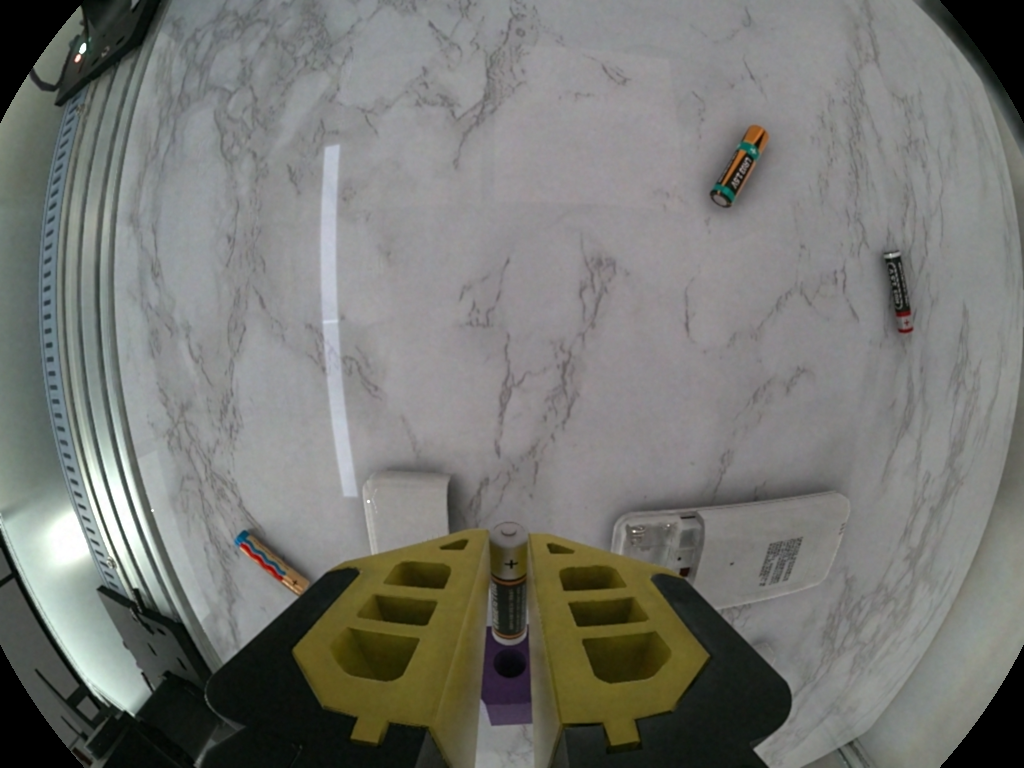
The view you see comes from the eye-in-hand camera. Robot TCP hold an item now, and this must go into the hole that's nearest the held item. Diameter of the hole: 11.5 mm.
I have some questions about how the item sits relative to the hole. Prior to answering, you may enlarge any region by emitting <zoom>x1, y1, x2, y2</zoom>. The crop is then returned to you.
<zoom>420, 550, 580, 710</zoom>
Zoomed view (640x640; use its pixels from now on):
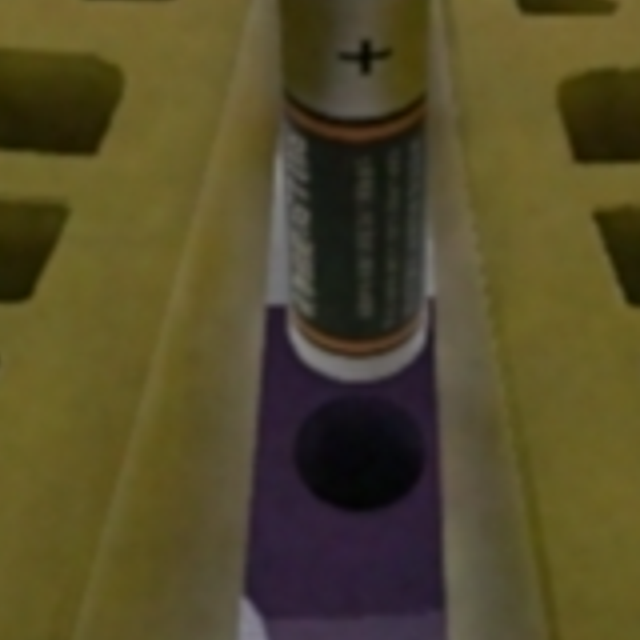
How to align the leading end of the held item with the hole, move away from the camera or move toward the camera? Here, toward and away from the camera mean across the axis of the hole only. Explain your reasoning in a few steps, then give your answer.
Leading end at (358, 331), hole at (360, 452)
Gap along the axis ≈ 21.1 mm
Pushed straight in, it lands at (358, 417)
Its miss has a component of 35.1 px away from the camera
Scale that way ≈ 10.2 px/mm
Offset = 35.1 / 10.2 = 3.4 mm
So: toward
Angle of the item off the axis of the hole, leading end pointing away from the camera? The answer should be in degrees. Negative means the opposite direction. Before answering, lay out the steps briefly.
Leading end at (358, 331)
30 mm back along its center line: (356, 80)
If it were straight, that would be at (357, 151)
The difference has a component of 75.2 px away from the camera
At about 13.35 px/mm, that's 75.2 / 13.35 = 5.6 mm
Its back end leans asin(5.6 / 30) = 11° that way, so its leading end points toward the camera
So: -11
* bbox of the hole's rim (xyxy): [292, 394, 427, 512]
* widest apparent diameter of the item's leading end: 135 px
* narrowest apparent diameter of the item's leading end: 105 px
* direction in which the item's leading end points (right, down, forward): [0.00, 0.93, 0.36]
